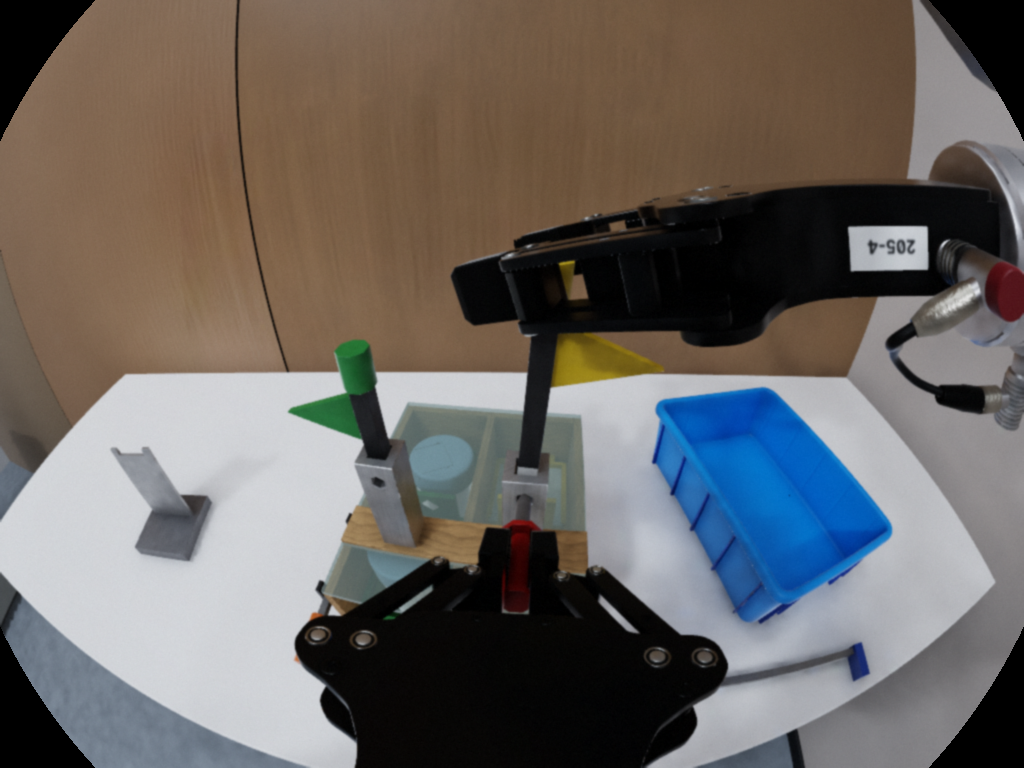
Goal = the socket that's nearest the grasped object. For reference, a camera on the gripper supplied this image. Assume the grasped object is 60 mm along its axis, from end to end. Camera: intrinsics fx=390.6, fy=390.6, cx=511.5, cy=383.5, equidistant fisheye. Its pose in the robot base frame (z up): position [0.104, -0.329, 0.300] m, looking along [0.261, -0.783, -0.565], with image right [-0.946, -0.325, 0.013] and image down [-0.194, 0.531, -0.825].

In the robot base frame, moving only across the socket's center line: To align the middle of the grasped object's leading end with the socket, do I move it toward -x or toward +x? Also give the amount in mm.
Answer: +x, 0.2 mm

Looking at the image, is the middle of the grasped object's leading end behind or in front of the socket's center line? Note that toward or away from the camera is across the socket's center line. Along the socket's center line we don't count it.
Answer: in front

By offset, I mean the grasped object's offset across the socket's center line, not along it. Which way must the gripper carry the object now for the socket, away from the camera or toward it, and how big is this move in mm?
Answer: Away from the camera, 6.6 mm.

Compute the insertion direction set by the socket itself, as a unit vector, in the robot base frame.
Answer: [0.23, -0.97, 0.00]

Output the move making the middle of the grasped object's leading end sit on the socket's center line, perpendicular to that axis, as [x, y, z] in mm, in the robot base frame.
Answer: [0.2, 0.0, -6.6]
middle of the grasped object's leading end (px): [524, 496]

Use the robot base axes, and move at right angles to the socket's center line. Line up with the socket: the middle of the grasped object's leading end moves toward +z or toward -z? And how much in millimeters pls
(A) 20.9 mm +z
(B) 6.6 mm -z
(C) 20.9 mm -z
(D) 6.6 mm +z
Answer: B
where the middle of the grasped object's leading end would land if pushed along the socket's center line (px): [524, 491]
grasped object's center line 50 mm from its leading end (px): [517, 579]

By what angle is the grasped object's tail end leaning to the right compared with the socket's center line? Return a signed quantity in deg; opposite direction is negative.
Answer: 1
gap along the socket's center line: 2.8 mm

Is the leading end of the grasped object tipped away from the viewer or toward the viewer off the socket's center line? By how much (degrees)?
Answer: away, 16°

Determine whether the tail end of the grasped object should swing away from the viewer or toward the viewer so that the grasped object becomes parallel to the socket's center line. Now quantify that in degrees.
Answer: away, 16°
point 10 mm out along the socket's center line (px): [522, 518]

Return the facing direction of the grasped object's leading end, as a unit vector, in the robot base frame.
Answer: [0.24, -0.93, -0.28]
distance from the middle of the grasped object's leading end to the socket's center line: 6.6 mm
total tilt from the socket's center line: 16°
